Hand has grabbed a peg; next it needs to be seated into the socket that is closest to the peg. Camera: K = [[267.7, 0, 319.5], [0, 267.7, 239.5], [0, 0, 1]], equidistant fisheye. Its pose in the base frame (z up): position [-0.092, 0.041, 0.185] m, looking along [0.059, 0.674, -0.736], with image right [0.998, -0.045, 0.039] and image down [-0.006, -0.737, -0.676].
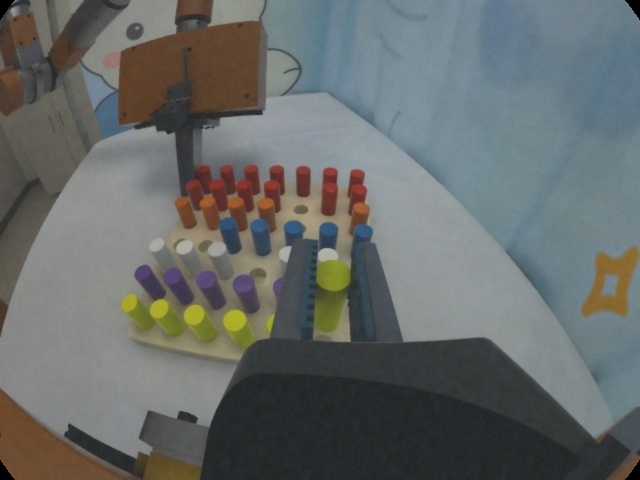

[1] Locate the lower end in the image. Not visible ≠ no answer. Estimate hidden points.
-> (326, 320)

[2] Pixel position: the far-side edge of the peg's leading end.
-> (327, 307)

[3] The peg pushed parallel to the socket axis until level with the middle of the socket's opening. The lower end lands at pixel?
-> (321, 350)

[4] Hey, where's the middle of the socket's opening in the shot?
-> (322, 344)

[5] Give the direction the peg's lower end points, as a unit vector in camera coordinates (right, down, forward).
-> [-0.04, 0.67, 0.74]

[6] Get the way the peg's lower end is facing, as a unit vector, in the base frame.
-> [0.00, 0.01, -1.00]

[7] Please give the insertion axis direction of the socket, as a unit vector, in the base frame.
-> [0.00, 0.00, -1.00]

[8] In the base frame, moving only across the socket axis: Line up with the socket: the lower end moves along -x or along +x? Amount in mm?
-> +x, 0.8 mm

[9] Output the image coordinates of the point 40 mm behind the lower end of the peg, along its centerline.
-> (332, 274)

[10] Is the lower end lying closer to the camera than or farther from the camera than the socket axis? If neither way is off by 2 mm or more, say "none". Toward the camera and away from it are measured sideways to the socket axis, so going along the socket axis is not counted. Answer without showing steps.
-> Closer

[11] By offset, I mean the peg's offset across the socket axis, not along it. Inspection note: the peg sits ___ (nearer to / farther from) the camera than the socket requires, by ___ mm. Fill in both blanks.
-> Nearer to, 4.1 mm

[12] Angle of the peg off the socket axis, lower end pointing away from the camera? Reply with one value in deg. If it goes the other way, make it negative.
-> 0

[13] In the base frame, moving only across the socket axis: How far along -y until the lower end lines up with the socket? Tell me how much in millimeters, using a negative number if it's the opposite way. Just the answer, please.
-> -4.0

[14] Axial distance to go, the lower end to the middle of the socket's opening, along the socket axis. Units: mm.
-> 47.2 mm

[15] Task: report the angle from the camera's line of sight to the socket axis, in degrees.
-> 20 degrees

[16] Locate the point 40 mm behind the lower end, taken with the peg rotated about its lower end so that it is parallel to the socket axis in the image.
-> (332, 274)
